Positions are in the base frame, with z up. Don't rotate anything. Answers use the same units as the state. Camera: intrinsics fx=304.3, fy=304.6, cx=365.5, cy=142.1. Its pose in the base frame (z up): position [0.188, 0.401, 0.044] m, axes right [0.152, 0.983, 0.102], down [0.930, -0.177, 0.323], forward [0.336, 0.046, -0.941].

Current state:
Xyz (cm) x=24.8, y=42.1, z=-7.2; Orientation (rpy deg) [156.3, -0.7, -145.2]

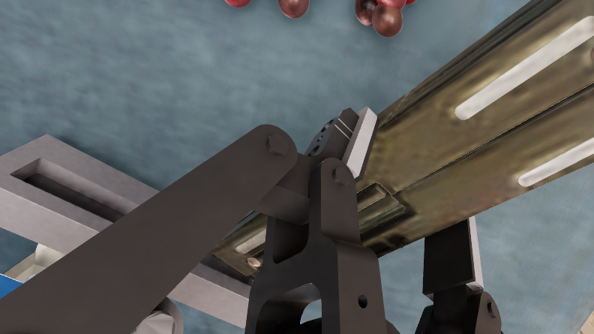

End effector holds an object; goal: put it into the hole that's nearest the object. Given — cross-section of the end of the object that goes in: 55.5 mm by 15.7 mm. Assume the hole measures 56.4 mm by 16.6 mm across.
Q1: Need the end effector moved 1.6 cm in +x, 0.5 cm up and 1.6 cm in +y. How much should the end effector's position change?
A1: x=1.6, y=1.6, z=0.5
